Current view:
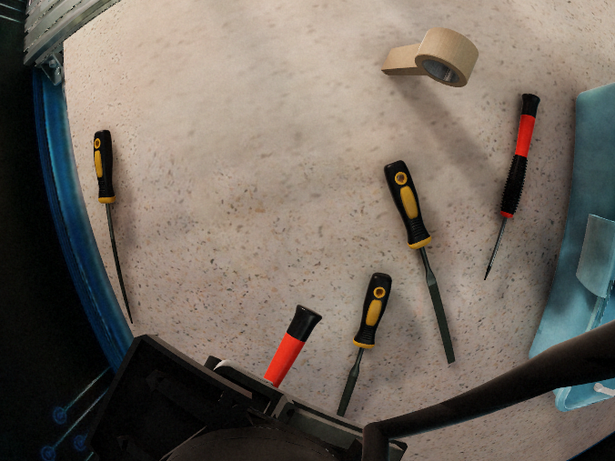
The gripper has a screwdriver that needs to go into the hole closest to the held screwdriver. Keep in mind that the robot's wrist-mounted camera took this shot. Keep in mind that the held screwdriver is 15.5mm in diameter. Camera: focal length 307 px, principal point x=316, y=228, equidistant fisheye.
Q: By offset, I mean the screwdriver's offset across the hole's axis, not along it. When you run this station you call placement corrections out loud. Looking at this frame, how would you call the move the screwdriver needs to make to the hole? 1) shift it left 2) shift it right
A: 2
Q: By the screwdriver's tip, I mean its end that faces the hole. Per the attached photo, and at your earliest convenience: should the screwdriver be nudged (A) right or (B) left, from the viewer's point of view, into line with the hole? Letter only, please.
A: A
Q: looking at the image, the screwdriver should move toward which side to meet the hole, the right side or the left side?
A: the right side
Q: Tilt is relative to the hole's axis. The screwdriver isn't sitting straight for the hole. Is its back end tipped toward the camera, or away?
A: Toward
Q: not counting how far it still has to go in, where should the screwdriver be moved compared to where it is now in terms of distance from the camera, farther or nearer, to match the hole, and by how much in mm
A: farther, 11.5 mm
